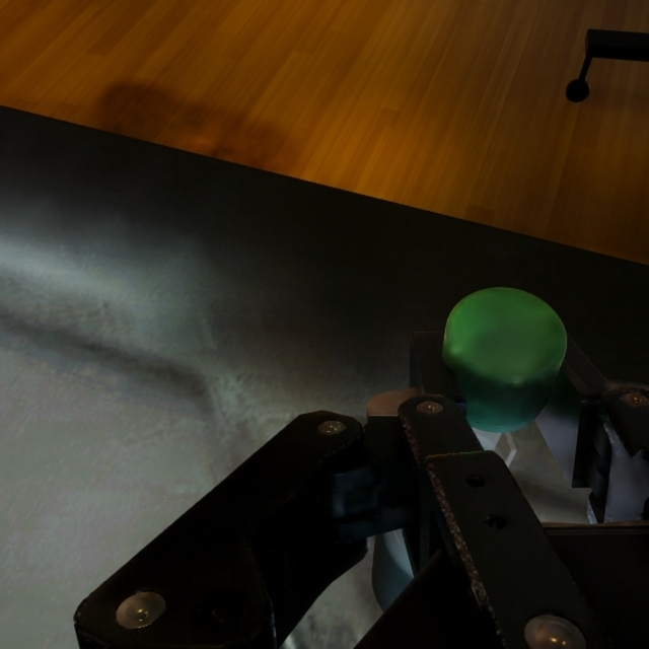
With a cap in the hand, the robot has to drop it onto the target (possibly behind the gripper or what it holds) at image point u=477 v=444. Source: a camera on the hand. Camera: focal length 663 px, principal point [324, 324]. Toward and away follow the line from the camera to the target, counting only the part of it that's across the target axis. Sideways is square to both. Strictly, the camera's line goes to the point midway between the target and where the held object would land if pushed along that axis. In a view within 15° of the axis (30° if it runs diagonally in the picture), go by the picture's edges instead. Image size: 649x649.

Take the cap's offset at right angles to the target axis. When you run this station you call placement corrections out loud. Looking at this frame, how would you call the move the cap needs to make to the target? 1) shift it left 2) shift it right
2
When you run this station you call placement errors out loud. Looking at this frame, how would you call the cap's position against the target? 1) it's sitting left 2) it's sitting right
1
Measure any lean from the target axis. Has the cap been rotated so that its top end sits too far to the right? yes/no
no
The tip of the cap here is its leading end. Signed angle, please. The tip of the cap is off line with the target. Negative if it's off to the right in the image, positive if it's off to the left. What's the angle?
-3.3°
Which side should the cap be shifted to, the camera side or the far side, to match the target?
The camera side, 3.1 mm.
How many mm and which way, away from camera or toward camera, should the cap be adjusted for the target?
3.1 mm toward the camera.
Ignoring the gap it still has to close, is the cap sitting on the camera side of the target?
No
